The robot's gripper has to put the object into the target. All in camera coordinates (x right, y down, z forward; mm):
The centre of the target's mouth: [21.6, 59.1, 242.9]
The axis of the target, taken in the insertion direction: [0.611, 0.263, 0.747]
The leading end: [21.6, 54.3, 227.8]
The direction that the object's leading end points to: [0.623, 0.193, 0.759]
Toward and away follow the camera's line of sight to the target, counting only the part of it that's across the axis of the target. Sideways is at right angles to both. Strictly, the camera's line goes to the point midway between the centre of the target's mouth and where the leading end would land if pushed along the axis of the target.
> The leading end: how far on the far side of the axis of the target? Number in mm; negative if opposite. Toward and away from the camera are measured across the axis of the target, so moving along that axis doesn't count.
-10

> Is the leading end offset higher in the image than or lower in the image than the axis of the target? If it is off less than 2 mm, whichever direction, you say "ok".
ok

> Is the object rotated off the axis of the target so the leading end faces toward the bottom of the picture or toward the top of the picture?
up
